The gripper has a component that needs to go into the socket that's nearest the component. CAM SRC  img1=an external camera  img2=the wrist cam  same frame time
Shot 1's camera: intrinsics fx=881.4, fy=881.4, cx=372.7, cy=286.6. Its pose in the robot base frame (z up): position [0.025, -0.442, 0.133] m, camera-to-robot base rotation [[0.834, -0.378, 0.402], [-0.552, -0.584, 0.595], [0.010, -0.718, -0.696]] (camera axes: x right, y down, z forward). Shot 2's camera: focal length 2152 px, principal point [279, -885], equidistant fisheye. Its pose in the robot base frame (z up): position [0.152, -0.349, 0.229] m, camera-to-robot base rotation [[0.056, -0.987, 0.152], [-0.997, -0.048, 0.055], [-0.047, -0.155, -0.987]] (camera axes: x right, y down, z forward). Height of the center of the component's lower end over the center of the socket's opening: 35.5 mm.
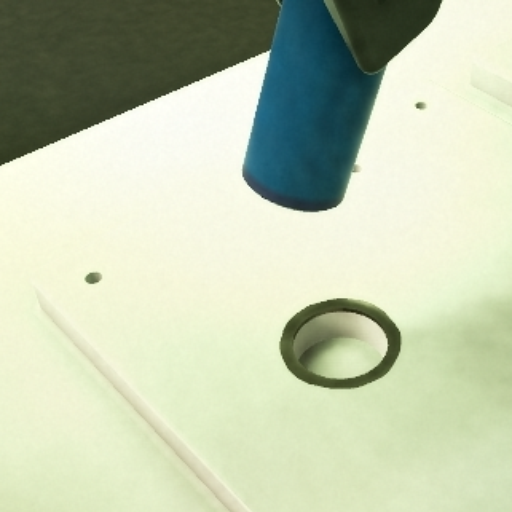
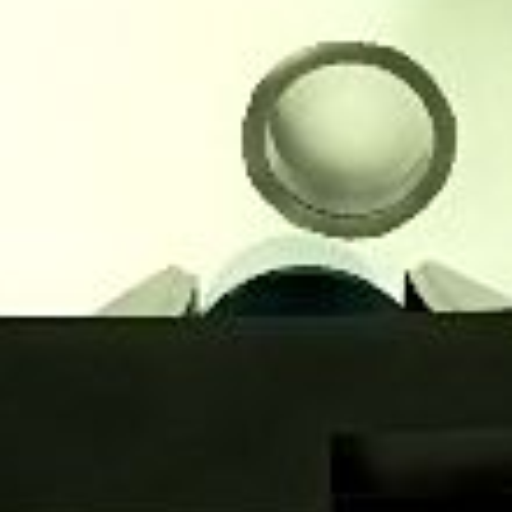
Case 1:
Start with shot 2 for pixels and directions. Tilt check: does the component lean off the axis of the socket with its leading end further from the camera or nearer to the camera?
further
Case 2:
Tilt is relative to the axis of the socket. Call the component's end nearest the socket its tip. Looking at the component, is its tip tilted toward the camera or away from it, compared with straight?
away
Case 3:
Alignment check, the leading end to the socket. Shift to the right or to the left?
right
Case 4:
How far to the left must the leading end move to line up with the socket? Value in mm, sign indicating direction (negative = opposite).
-3.6
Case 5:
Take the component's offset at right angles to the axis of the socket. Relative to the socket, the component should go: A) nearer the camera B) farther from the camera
A
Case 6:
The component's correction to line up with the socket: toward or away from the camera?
Toward
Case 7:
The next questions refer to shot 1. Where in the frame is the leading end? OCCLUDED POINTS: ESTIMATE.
[292, 184]
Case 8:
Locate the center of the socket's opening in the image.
[340, 342]
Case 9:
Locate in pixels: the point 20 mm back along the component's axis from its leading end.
[327, 63]
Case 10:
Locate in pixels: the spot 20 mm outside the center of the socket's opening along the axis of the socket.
[338, 260]
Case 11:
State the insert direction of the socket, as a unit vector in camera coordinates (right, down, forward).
[-0.01, 0.72, 0.70]
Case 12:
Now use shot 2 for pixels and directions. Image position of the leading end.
[296, 321]
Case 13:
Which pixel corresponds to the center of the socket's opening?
[349, 141]
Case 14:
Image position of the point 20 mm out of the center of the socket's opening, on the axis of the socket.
[346, 207]
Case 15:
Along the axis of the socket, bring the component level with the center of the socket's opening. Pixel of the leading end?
[309, 189]
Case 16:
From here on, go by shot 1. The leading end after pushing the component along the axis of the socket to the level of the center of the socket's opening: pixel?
[303, 341]
